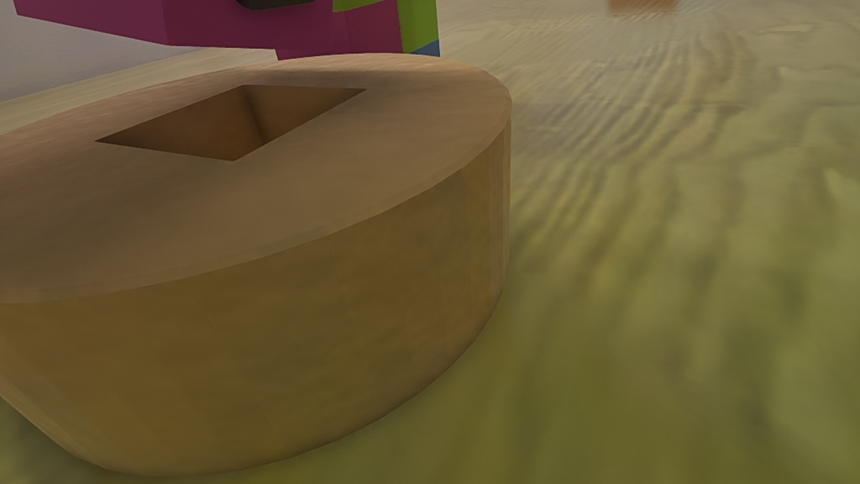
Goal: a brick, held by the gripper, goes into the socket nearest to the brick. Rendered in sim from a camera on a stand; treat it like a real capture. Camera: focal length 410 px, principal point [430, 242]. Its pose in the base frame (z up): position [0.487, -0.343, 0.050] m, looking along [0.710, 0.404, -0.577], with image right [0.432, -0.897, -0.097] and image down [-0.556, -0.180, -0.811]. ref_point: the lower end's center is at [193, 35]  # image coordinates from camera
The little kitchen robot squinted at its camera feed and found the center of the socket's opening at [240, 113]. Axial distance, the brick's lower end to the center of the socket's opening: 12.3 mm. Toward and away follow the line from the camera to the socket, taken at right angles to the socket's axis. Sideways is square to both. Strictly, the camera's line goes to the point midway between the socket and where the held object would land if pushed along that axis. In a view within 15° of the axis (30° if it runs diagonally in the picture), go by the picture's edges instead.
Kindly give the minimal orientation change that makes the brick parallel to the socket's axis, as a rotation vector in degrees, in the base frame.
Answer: [-8, -13, 0]
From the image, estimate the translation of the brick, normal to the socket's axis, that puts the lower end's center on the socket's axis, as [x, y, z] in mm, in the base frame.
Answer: [-0.8, -5.3, 0.0]
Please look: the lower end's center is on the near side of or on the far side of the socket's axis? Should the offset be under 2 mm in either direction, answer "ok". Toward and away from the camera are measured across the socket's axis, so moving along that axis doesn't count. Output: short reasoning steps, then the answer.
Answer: Lower end at [193, 35], socket at [240, 113]
Gap along the axis ≈ 12.3 mm
Pushed straight in, it lands at [222, 110]
Its miss has a component of 6.8 px to the far side
Scale that way ≈ 1.45 px/mm
Offset = 6.8 / 1.45 = 4.7 mm
Final answer: Far side
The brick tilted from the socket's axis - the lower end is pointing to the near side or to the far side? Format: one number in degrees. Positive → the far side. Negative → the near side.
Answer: -2
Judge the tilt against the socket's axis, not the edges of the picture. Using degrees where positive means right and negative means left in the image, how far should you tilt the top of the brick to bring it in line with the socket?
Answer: -15°
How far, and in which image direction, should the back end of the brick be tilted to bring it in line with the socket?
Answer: 15° to the left
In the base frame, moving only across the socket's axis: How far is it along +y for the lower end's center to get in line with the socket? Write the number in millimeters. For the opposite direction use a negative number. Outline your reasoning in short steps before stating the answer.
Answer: Move right ≈ 2.6 mm, along [0.80, -0.60, 0.00]
Move to the far side ≈ -4.7 mm, along [0.60, 0.80, 0.00]
y: 2.6 × -0.6 + -4.7 × 0.8 = -5.3 mm
Final answer: -5.3
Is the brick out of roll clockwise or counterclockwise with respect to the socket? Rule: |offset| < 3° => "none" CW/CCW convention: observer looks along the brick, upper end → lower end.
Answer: none
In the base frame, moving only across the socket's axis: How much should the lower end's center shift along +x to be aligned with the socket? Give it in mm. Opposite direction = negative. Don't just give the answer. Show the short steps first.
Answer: Move right ≈ 2.6 mm, along [0.80, -0.60, 0.00]
Move to the far side ≈ -4.7 mm, along [0.60, 0.80, 0.00]
x: 2.6 × 0.8 + -4.7 × 0.6 = -0.7 mm
Final answer: -0.7
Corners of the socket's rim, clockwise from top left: [92, 141], [243, 84], [368, 88], [233, 161]
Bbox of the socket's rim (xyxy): [92, 84, 368, 161]
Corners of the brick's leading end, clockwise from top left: [15, 14], [207, 29], [333, 51], [167, 45]
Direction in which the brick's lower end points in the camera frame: [-0.13, 0.88, 0.45]
